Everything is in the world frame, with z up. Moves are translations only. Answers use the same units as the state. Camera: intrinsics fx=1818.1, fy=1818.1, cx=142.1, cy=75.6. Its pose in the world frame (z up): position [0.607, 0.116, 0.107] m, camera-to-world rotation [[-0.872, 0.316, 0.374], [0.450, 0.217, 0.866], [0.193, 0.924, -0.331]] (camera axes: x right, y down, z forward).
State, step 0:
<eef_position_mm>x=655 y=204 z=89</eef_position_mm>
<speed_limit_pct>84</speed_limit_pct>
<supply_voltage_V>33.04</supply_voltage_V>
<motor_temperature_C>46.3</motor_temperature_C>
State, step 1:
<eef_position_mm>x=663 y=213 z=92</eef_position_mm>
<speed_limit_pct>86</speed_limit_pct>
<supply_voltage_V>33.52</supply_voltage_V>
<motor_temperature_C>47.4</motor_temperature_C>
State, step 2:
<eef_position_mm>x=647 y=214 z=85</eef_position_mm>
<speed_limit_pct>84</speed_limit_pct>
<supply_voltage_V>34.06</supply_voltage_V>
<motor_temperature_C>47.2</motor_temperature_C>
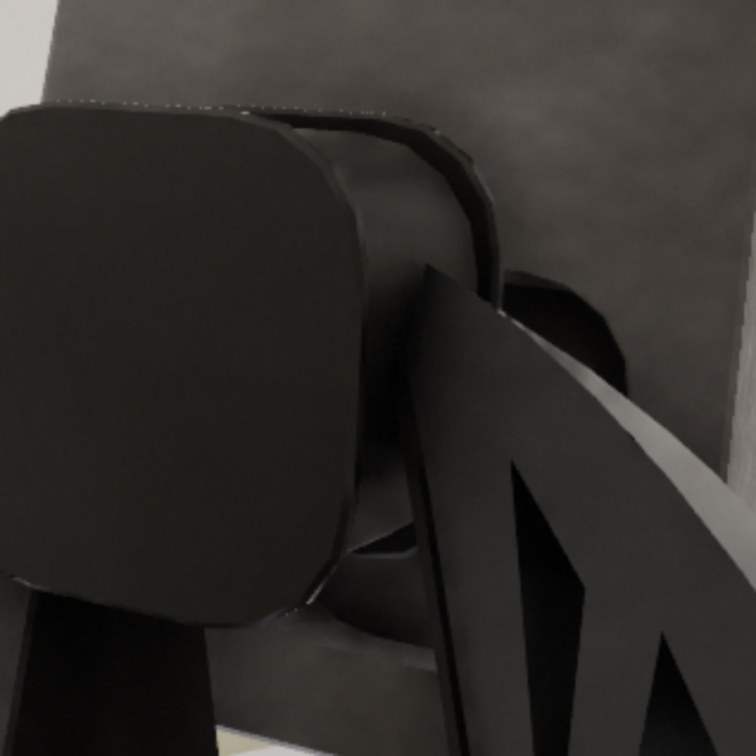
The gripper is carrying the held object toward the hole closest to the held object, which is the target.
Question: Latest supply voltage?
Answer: 34.06 V

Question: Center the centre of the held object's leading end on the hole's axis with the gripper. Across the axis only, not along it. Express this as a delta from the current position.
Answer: x=4 y=0 z=7

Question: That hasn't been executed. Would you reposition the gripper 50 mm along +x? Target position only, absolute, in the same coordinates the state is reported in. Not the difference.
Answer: x=697 y=214 z=85

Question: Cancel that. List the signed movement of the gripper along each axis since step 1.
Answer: x=-16 y=1 z=-7

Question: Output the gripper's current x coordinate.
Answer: 647 mm
